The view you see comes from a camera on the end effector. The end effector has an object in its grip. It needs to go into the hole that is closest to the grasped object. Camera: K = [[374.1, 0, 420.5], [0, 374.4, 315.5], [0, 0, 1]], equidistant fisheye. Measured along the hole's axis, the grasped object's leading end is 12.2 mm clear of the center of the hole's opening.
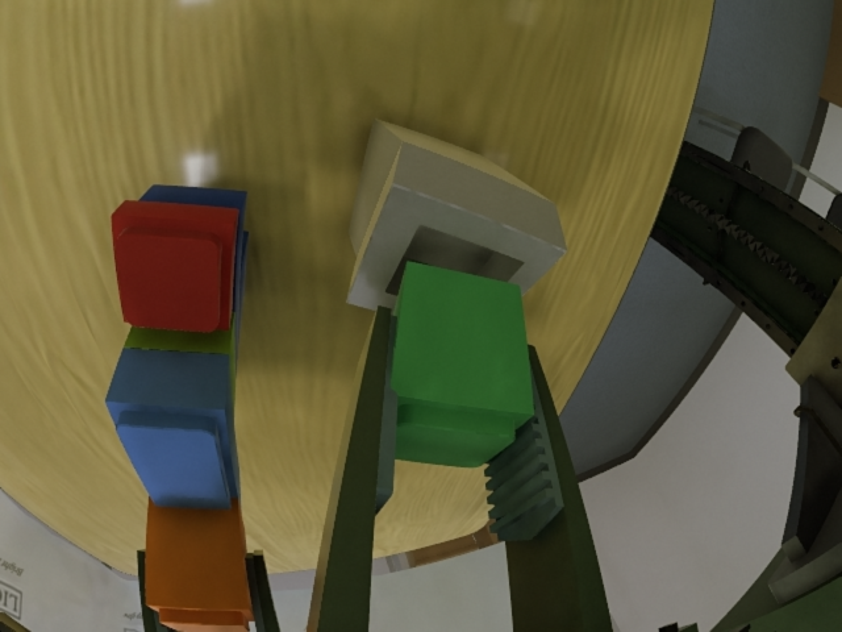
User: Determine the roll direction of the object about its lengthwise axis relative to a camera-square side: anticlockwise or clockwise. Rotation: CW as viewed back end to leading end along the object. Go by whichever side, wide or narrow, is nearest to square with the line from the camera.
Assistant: Clockwise

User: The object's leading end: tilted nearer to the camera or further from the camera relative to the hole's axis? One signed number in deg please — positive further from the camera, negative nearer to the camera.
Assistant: 4

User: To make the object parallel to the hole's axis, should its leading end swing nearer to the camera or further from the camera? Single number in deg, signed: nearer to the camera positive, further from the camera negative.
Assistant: 4

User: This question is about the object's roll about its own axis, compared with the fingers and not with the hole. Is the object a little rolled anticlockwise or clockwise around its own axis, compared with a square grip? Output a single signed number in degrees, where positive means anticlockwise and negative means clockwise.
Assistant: 6

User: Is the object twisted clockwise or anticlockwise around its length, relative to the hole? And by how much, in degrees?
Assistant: 9° anticlockwise

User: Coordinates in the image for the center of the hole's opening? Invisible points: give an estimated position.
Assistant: [450, 277]

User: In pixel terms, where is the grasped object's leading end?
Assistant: [449, 309]

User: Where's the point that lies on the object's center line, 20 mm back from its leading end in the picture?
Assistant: [447, 366]

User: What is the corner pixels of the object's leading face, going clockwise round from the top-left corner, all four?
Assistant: [406, 260], [520, 284], [482, 346], [389, 329]

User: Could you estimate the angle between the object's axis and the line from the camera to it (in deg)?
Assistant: 50

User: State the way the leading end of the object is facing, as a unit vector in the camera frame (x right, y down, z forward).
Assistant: [0.07, -0.78, 0.62]

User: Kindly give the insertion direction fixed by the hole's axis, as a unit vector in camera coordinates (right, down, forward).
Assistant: [0.08, -0.83, 0.56]

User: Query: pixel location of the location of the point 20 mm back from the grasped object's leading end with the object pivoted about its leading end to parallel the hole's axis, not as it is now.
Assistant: [446, 369]

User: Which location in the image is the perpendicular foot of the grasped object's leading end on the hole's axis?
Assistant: [449, 309]

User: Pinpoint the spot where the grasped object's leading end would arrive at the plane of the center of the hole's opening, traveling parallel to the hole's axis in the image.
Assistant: [450, 277]
